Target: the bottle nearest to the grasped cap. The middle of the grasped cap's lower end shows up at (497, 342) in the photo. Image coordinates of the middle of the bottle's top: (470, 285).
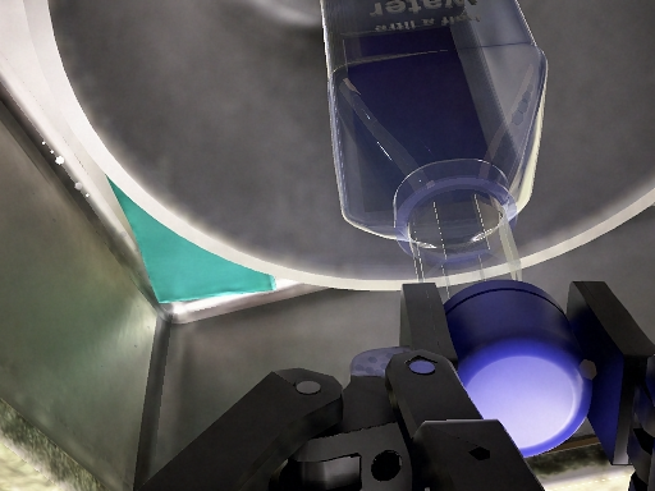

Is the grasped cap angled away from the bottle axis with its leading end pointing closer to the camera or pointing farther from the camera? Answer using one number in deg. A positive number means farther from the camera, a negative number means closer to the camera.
23

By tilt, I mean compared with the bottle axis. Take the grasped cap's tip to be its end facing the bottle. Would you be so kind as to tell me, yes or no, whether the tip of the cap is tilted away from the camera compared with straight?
Yes

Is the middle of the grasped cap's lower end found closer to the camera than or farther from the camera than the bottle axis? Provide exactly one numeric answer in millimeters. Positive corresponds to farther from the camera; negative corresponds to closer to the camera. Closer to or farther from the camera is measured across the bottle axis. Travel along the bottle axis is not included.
-1.6

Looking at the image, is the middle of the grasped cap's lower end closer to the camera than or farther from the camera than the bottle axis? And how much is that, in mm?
1.6 mm closer

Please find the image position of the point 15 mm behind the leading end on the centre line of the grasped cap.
(510, 381)

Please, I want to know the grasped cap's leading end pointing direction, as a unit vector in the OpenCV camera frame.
[0.03, -0.41, 0.91]

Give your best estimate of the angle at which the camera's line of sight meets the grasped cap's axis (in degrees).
33

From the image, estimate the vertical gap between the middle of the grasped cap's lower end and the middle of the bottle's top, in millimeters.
19.0

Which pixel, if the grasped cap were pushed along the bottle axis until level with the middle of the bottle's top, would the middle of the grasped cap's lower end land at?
(481, 278)

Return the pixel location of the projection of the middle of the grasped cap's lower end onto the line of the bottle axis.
(486, 349)
